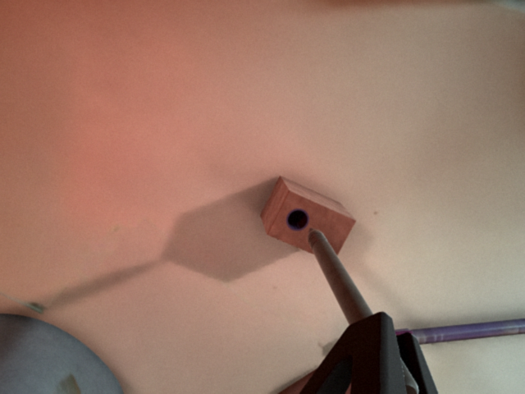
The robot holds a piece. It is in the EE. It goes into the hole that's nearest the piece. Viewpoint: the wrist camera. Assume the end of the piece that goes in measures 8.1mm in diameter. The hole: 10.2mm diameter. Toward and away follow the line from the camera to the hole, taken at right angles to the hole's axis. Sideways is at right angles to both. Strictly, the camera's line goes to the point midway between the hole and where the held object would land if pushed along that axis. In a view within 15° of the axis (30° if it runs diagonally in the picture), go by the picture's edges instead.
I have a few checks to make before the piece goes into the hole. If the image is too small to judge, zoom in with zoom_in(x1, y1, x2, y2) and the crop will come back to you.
zoom_in(250, 200, 350, 300)
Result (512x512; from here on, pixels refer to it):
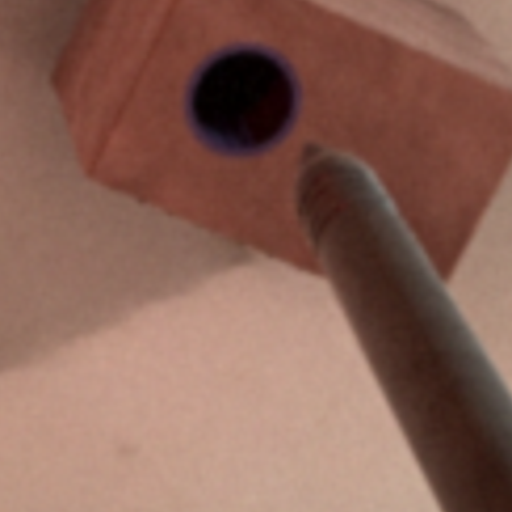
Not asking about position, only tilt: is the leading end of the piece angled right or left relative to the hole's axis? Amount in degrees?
1° right
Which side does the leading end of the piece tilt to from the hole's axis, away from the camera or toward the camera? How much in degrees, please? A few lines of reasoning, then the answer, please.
If it were straight, the piece would be seen about 23° from end-on
It's seen about 19° from end-on
Its tail end leans 23 - 19 = 4° toward the camera, so its leading end points away from the camera
Answer: 4° away
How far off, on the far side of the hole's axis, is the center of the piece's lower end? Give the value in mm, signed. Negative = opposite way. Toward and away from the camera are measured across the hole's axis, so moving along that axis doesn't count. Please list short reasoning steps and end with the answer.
Leading end at [307, 145], hole at [243, 100]
Gap along the axis ≈ 7.6 mm
Pushed straight in, it lands at [292, 119]
Its miss has a component of 41.4 px away from the camera
Scale that way ≈ 9.27 px/mm
Offset = 41.4 / 9.27 = 4.5 mm
Answer: 4.5
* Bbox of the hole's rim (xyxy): [192, 51, 293, 149]
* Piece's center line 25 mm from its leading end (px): [351, 225]
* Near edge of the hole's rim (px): [218, 58]
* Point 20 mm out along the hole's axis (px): [281, 168]
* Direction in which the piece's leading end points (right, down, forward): [-0.06, -0.22, 0.97]
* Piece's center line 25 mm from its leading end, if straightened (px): [364, 239]
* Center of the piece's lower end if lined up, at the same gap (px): [257, 125]
